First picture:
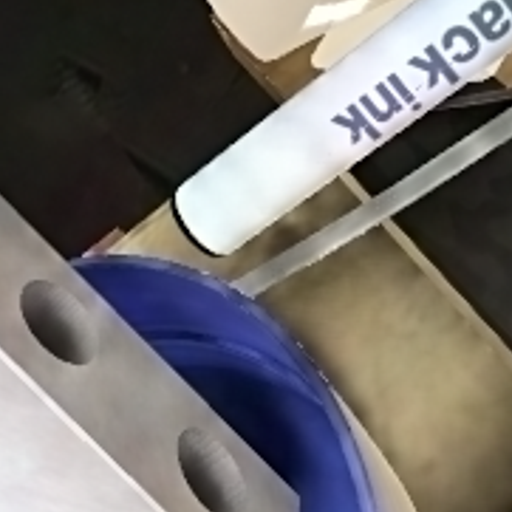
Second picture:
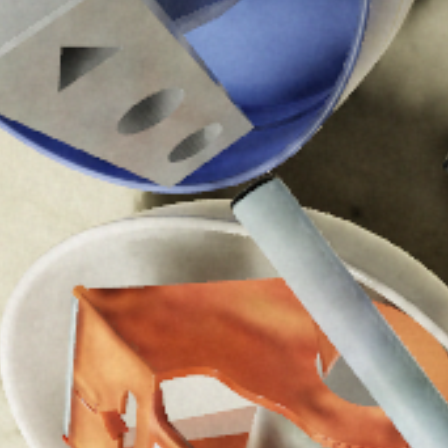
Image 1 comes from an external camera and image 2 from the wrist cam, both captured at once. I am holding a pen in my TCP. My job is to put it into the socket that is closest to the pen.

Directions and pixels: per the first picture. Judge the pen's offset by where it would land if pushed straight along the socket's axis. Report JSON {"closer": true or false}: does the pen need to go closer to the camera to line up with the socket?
{"closer": true}
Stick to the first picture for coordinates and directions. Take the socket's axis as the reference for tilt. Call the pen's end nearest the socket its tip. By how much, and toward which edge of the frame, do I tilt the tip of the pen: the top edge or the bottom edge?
4° toward the bottom edge
